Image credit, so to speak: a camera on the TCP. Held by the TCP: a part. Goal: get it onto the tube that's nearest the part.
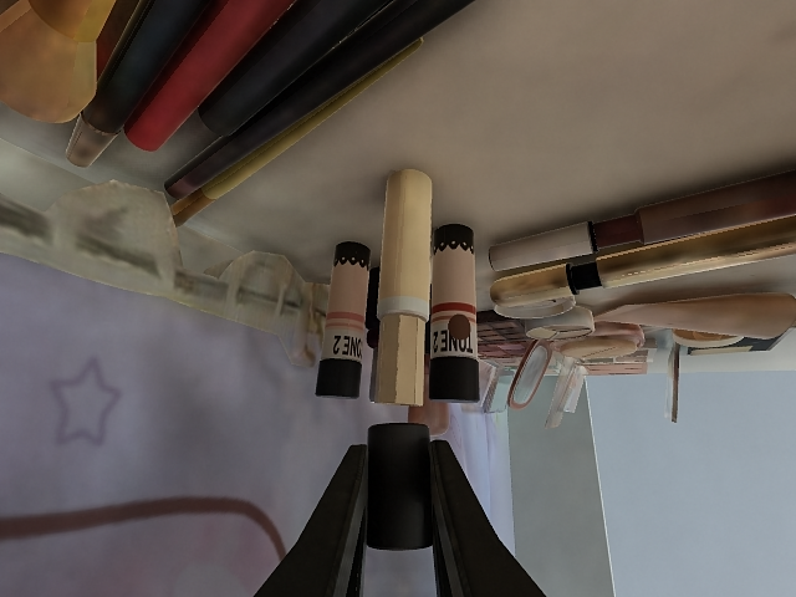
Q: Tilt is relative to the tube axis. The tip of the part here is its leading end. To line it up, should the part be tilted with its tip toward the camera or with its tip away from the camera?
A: Tilt it 7° with its tip toward the camera.

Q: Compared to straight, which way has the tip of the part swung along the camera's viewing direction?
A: Away from the camera

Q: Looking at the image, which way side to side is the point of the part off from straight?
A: Left
